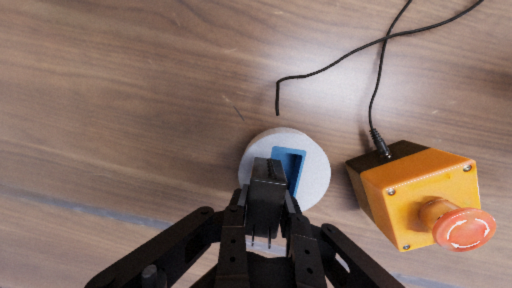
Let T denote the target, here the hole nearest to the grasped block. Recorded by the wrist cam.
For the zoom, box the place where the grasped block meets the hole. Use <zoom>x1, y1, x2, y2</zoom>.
<zoom>200, 140, 340, 280</zoom>
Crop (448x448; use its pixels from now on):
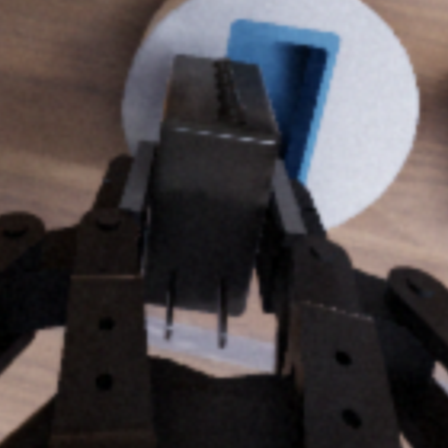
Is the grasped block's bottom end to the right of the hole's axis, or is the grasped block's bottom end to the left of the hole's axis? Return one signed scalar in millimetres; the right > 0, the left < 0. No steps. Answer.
-21.5
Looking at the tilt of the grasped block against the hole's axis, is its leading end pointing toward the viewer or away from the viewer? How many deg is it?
Toward, 1°
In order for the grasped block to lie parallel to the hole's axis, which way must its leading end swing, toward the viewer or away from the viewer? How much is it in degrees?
Away, 1°
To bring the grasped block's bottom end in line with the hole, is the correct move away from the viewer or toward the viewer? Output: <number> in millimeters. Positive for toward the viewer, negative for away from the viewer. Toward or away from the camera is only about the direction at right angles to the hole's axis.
0.3
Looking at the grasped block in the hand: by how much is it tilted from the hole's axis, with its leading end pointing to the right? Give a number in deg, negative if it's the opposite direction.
0
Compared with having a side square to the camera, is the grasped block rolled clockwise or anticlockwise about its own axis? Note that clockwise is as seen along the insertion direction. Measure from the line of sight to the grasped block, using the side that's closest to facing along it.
Clockwise
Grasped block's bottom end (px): (205, 132)
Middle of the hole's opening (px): (267, 120)
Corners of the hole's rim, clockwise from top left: (238, 35), (329, 48), (293, 197), (210, 184)
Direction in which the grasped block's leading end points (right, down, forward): [0.05, -0.29, 0.96]
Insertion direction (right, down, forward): [0.06, -0.28, 0.96]
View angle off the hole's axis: 29°
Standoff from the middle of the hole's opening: 4.5 mm
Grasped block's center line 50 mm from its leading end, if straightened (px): (203, 239)
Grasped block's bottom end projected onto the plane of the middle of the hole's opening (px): (205, 126)
